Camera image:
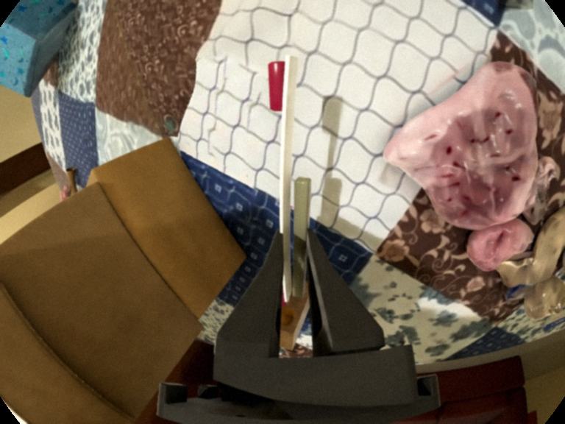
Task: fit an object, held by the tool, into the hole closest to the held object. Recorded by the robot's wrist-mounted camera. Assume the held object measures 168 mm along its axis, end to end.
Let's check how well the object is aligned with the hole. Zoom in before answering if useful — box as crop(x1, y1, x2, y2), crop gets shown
crop(230, 260, 330, 360)
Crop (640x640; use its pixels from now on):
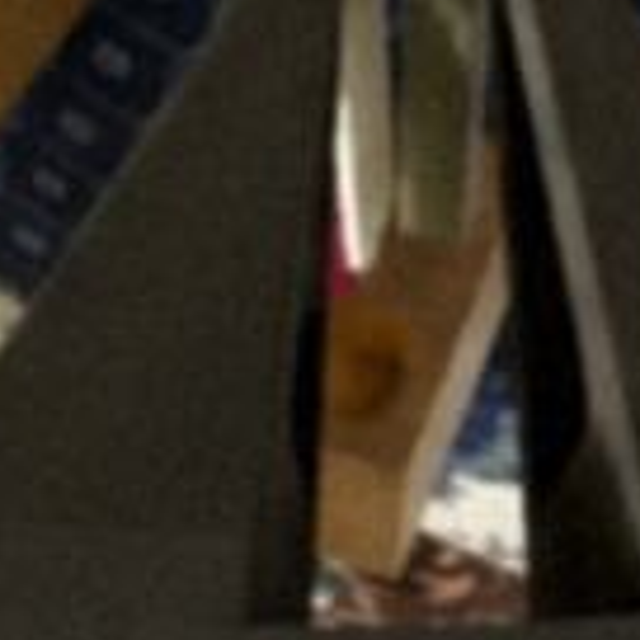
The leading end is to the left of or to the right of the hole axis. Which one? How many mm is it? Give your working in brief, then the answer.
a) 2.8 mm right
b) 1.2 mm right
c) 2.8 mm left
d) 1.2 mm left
Leading end at [327, 261], hole at [348, 362]
Gap along the axis ≈ 24.3 mm
Pushed straight in, it lands at [328, 364]
Its miss has a component of 20.1 px to the left
Scale that way ≈ 7.2 px/mm
Offset = 20.1 / 7.2 = 2.8 mm
Final answer: c
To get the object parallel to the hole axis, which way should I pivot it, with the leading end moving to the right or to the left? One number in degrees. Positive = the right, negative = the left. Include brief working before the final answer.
Leading end at [327, 261]
10 mm back along its center line: [326, 216]
If it were straight, that would be at [327, 212]
The difference has a component of 0.6 px to the left
At about 8.17 px/mm, that's 0.6 / 8.17 = 0.1 mm
Its tail end leans asin(0.1 / 10) = 1° that way, so its leading end points to the right
Final answer: -1
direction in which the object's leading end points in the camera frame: [0.01, 0.83, 0.56]
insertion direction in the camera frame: [0.00, 0.86, 0.51]
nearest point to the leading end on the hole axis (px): [349, 259]
